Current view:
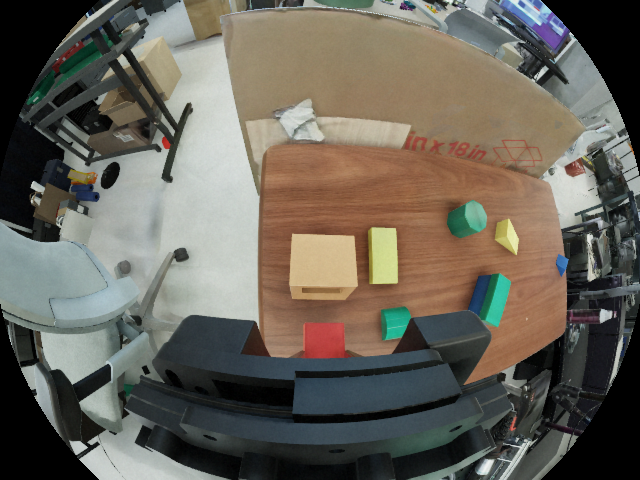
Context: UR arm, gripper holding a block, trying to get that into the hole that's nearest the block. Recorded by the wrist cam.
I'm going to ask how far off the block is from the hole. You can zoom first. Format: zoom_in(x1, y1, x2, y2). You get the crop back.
zoom_in(270, 270, 370, 370)
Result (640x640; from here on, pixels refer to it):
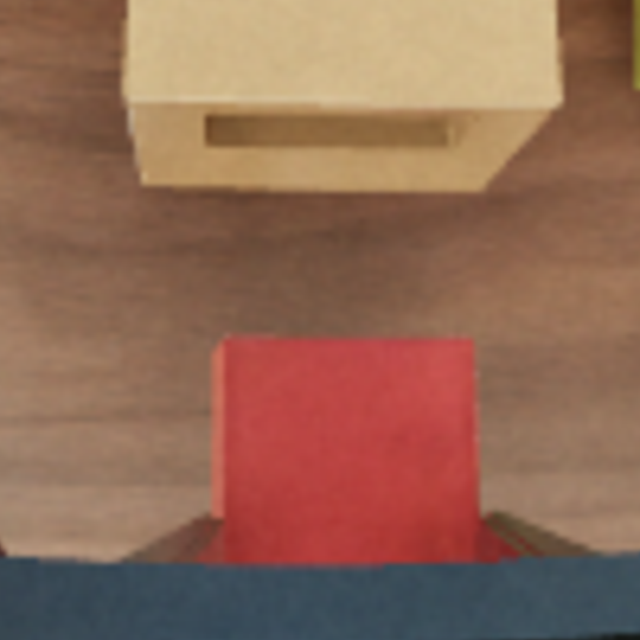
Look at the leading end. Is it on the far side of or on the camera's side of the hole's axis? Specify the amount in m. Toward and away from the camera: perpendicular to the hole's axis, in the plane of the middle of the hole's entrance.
Unclear from this view: somewhere between 0.005 m to the camera's side and 0.009 m to the far side. I'd look again from closer, or from another side.
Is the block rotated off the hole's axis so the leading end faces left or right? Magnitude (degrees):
0°
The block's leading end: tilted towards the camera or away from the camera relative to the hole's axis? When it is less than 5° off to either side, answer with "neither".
neither
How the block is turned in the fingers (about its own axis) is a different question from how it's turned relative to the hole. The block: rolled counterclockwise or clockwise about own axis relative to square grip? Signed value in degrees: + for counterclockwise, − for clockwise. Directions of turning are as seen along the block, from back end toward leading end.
-9
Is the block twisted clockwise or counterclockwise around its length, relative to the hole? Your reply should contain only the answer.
clockwise
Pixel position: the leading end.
[341, 340]
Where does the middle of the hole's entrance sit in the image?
[336, 133]
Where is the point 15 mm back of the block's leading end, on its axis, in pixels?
[343, 467]
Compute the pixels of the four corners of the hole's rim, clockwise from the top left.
[204, 112], [480, 116], [455, 150], [204, 146]
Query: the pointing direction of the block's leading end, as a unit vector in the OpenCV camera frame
[-0.01, -0.91, 0.42]
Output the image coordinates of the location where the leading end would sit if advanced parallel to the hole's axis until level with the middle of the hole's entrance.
[340, 133]
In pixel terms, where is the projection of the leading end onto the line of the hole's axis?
[338, 340]
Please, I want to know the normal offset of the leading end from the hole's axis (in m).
0.000
